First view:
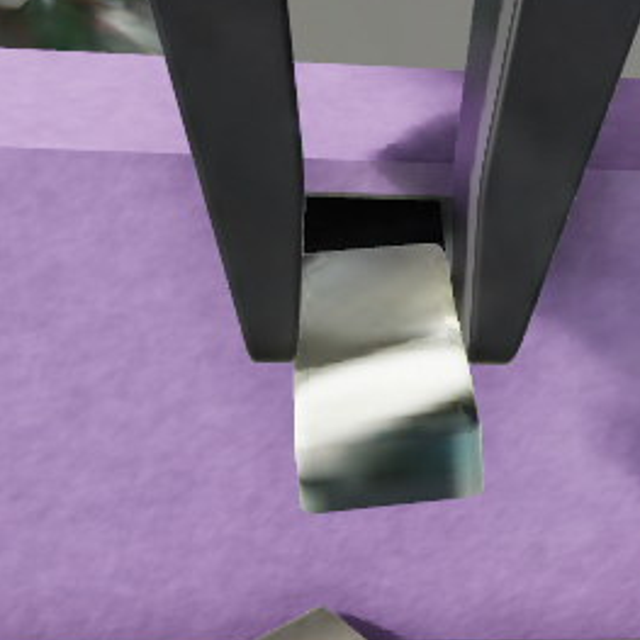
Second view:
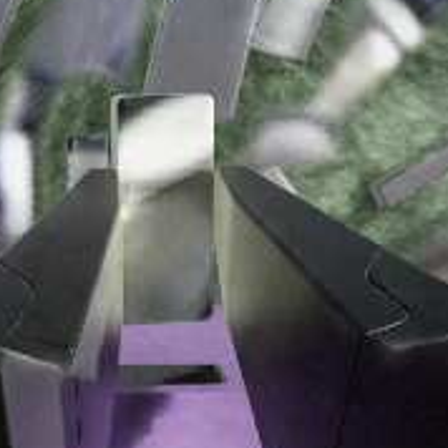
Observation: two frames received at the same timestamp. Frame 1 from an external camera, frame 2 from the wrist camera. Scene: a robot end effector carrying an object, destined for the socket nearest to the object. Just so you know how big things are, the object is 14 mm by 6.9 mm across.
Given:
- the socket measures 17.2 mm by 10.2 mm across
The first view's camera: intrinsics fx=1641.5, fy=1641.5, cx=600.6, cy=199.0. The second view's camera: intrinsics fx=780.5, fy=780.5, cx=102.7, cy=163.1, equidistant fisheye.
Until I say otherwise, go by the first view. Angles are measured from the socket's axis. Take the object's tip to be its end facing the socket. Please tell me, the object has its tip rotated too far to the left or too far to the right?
Too far to the left.
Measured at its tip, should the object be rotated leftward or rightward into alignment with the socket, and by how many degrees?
Rightward, 2.0°
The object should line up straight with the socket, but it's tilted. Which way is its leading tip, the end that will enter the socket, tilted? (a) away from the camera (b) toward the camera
a
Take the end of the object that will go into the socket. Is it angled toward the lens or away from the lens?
Away from the lens
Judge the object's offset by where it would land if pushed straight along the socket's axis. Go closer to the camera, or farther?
Farther.
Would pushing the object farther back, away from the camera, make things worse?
No
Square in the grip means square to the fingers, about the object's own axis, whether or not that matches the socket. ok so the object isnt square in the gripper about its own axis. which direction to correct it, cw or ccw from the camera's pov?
cw
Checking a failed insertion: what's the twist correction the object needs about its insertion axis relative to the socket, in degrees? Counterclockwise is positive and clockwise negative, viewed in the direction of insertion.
-6.3°
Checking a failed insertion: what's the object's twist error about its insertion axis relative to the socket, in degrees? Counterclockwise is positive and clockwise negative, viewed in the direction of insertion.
6.3°
